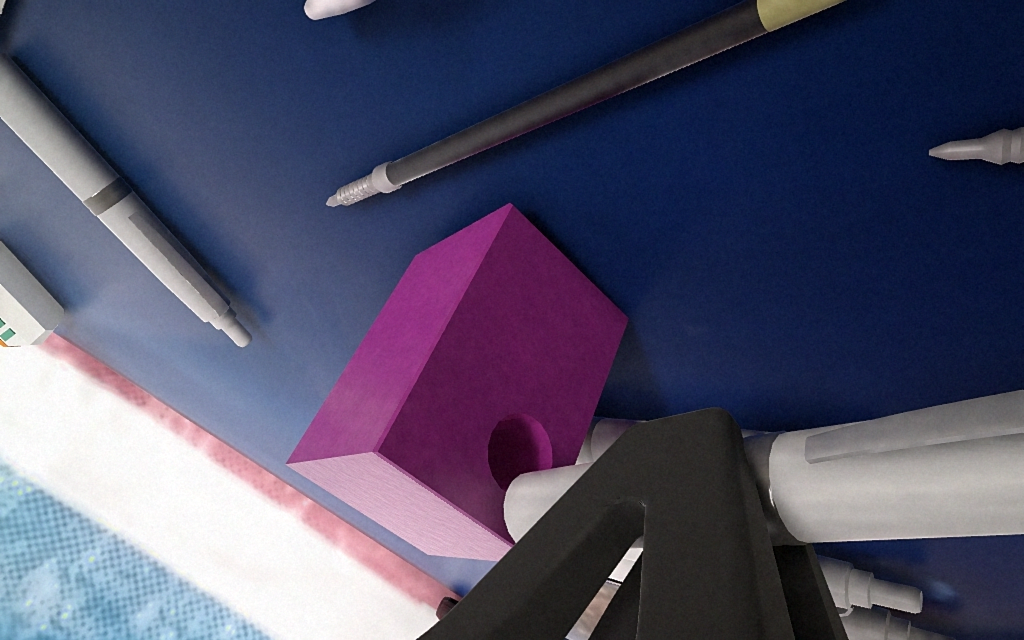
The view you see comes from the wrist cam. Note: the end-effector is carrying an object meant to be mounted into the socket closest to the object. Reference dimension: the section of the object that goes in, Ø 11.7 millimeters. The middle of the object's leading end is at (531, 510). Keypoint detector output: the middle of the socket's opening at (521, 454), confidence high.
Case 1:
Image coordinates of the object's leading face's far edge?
(558, 508)

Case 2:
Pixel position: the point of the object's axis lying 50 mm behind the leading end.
(876, 477)

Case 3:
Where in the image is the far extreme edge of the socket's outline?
(552, 454)

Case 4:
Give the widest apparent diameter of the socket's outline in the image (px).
86 px

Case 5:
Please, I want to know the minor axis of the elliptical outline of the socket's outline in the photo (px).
64 px

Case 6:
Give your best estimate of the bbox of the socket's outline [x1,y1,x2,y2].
[487, 412, 552, 498]

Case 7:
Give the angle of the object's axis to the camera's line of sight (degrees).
43.3°

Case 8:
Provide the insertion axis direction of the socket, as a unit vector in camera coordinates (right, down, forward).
[-0.62, 0.21, 0.75]

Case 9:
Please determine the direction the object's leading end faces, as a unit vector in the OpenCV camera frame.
[-0.66, 0.27, 0.70]

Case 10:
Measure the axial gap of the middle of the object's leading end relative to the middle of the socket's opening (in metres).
0.0022 m

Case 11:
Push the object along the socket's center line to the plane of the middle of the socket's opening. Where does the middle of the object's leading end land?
(522, 510)

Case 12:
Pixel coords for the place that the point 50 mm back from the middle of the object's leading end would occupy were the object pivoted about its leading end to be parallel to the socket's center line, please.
(870, 510)

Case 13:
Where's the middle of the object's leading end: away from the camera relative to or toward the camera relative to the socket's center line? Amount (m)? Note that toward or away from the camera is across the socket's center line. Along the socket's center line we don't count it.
Toward, 0.0003 m

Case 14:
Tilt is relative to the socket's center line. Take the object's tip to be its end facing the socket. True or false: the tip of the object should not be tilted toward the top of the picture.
False

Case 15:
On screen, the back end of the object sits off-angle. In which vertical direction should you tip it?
Down

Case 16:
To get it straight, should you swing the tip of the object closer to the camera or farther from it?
farther
